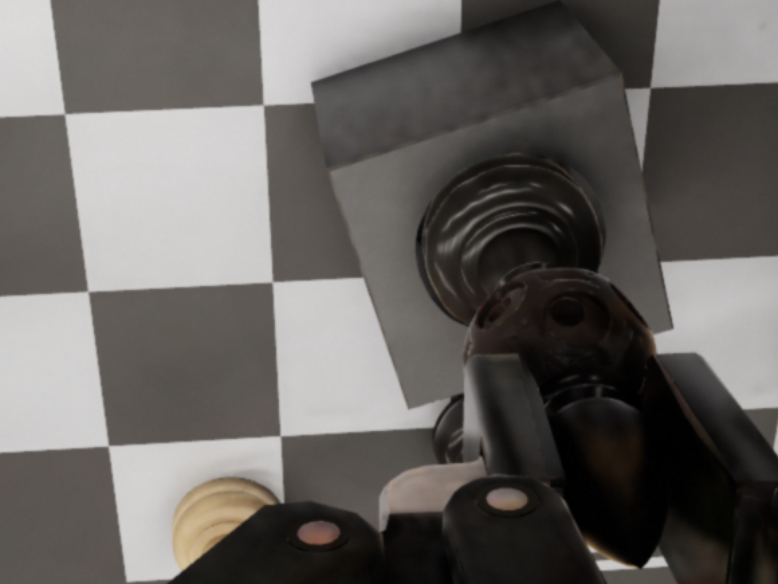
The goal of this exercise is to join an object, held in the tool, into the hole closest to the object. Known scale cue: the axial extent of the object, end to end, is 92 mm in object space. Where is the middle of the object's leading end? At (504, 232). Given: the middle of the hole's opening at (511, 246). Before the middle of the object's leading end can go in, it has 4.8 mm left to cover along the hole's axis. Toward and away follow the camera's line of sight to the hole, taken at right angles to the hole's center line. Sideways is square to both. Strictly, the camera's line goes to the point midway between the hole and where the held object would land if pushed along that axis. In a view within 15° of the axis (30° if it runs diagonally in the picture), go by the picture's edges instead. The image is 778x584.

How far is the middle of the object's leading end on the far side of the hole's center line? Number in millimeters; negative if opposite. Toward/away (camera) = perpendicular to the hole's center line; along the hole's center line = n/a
-5

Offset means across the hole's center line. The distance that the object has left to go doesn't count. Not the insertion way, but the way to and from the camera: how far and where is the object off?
5 mm too close to the camera

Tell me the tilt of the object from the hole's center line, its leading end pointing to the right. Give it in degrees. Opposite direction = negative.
1

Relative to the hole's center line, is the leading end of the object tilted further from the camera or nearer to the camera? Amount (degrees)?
further, 1°

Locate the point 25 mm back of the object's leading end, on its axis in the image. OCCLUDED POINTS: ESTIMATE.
(529, 299)

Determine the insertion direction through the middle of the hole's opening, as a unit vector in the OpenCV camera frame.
[-0.07, -0.51, 0.86]

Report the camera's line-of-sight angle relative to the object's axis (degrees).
26°

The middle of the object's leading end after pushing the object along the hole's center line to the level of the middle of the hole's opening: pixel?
(499, 221)

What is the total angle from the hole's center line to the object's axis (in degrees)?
2°
